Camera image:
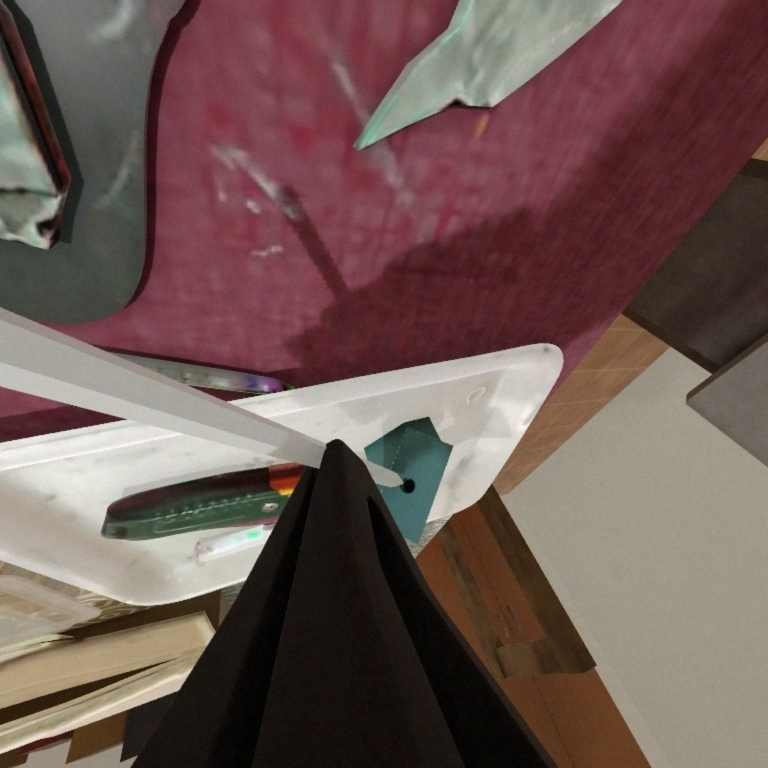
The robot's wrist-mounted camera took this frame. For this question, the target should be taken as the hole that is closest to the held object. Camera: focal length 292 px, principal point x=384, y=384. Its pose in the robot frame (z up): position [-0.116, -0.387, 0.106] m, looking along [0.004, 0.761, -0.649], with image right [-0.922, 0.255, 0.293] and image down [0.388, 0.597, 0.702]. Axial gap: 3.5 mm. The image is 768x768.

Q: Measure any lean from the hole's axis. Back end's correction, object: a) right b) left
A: a
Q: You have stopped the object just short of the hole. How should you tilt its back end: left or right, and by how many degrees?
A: Right, 11°
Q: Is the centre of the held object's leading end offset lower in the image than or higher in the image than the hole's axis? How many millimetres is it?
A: higher, 1 mm
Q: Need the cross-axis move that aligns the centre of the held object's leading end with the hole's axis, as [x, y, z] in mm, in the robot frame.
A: [-1.5, 0.6, 1.7]
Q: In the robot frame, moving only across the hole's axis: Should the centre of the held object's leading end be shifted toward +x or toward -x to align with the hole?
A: -x
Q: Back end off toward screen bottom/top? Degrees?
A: Toward screen top, 4°
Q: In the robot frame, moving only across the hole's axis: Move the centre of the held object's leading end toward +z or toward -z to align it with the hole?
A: +z
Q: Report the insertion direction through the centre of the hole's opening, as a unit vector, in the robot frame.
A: [0.00, 0.95, -0.32]
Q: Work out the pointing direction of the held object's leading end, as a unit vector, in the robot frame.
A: [-0.15, 0.97, -0.19]
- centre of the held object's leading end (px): x=402, y=482
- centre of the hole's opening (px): x=407, y=485
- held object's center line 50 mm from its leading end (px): x=355, y=466
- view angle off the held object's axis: 17°
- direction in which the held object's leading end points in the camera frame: [0.33, 0.38, 0.86]
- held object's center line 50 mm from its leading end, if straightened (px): x=386, y=477
